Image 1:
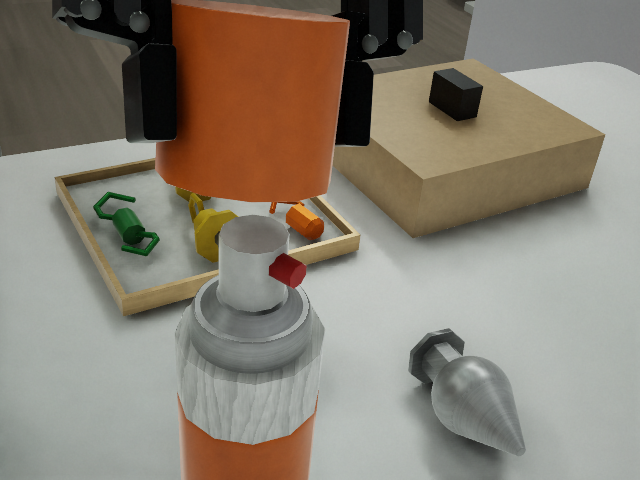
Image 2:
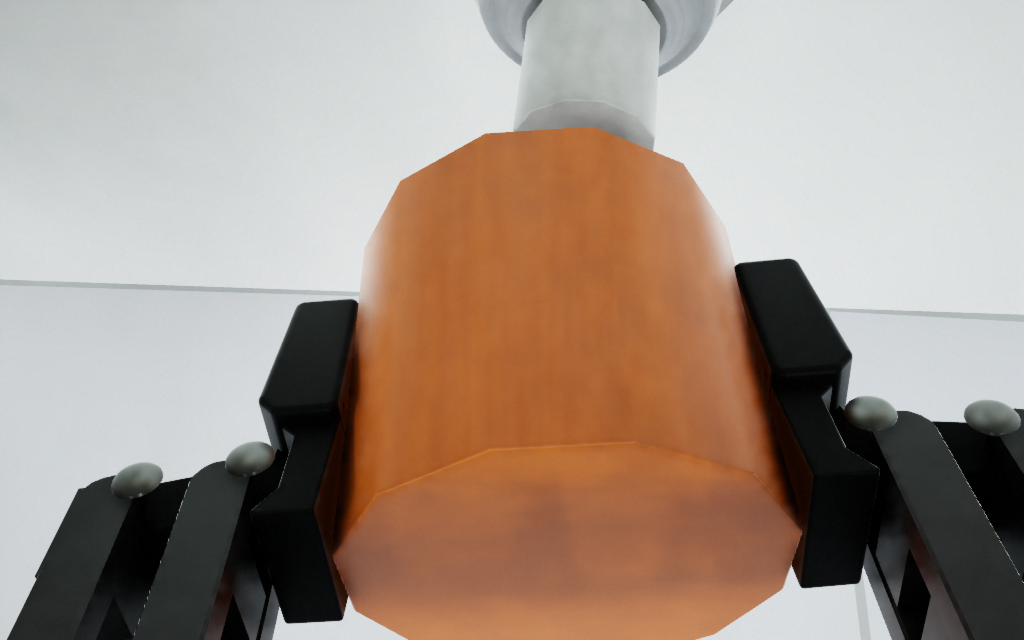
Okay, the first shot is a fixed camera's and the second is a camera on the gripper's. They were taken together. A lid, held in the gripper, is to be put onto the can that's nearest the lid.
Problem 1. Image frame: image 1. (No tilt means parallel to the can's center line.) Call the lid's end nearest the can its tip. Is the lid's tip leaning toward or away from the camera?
It's leaning toward the camera.
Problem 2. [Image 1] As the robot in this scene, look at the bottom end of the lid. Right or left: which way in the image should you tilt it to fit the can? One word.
right
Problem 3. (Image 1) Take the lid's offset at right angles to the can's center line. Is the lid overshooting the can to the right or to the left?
left
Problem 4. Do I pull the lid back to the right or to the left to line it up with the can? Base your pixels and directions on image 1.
right
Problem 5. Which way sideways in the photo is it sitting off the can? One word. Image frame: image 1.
left
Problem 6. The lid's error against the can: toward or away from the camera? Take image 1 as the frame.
Toward
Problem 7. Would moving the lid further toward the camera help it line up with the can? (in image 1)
No
